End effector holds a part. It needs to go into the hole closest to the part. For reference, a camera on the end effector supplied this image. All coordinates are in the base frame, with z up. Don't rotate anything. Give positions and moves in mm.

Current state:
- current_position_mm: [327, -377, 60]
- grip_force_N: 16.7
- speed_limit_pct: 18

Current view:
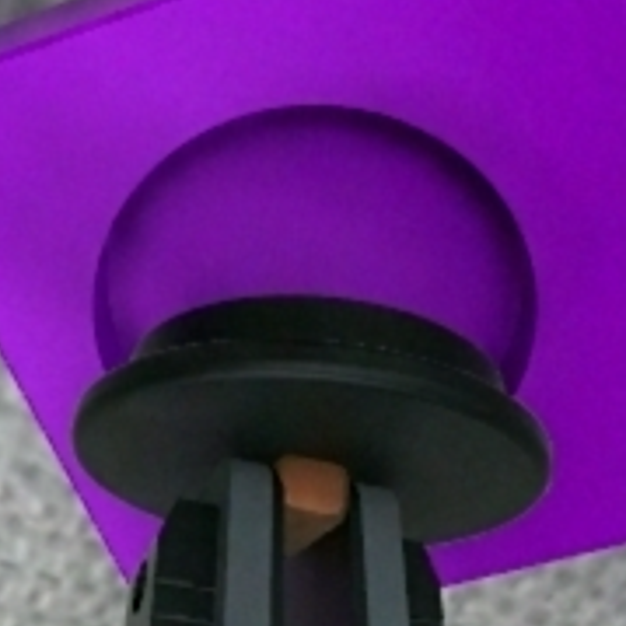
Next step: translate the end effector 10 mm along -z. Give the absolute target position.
[327, -377, 50]
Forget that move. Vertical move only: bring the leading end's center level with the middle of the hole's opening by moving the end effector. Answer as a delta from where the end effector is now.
[0, 0, -15]
